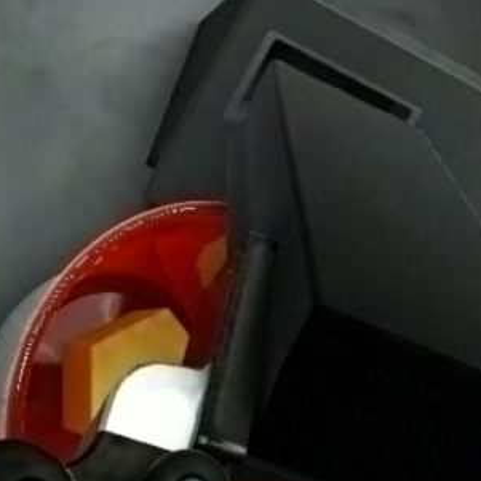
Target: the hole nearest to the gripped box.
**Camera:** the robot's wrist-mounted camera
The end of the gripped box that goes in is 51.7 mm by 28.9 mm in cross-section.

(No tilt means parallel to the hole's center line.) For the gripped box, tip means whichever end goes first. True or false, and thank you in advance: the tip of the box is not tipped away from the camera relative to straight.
True
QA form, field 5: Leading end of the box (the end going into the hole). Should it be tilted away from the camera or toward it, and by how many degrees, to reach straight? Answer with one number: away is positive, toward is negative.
3°
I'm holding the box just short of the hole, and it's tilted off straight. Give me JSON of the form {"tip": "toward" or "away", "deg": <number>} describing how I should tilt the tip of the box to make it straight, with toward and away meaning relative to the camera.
{"tip": "away", "deg": 3}
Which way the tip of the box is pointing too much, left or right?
It points too much to the left.
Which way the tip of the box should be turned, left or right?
It should be turned to the right.
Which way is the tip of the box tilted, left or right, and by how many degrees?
Left, 2 degrees
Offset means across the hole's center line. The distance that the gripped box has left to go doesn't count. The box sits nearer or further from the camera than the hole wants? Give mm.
Nearer, 0.9 mm.
